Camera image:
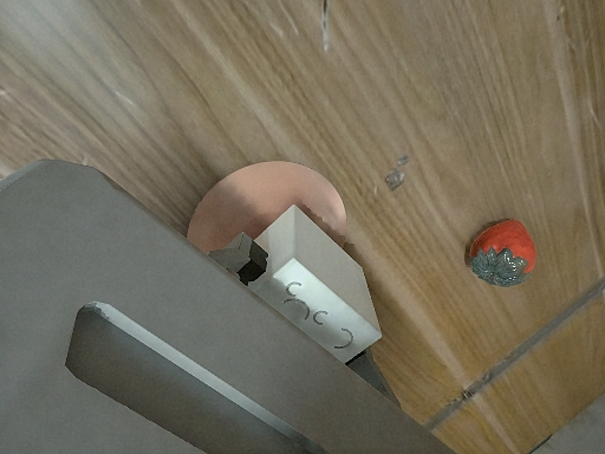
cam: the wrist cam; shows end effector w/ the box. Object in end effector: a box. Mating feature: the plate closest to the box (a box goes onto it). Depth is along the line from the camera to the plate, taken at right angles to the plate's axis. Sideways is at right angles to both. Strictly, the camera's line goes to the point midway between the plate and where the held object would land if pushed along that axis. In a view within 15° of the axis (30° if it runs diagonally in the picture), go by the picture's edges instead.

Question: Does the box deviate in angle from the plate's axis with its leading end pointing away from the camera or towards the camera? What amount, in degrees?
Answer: 9° away
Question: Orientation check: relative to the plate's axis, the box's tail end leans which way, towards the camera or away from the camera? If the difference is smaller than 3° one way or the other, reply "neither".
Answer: towards
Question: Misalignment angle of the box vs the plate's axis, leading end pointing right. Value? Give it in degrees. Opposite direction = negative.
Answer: 16
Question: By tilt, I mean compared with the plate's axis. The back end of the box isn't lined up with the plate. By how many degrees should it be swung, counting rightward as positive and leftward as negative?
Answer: +16°
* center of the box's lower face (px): [293, 267]
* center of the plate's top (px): [276, 248]
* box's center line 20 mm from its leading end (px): [293, 289]
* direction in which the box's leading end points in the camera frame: [-0.02, -0.43, 0.90]
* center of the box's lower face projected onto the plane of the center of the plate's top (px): [281, 247]
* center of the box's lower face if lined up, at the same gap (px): [288, 269]
